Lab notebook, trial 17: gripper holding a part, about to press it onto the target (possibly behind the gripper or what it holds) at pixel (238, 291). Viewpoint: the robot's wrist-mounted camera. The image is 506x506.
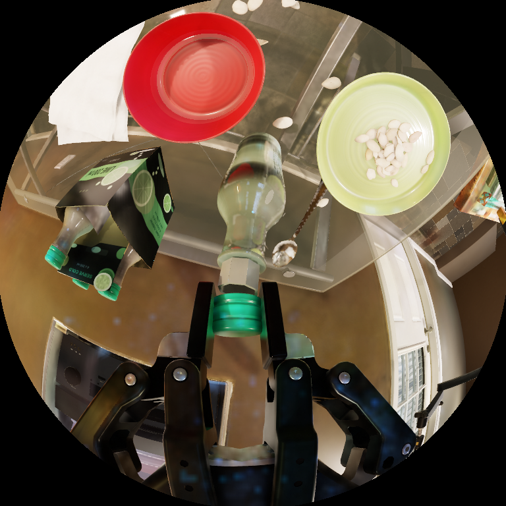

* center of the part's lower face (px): (237, 301)
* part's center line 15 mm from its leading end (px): (237, 330)
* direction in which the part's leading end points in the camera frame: [-0.04, -0.82, 0.57]
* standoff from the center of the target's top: 3.7 mm
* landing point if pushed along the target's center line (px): (237, 294)

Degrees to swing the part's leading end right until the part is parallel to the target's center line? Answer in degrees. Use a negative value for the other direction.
7.4

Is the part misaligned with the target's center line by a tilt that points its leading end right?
no

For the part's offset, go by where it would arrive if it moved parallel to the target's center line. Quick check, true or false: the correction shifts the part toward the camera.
True

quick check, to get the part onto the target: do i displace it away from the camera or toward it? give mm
toward the camera, 5.3 mm
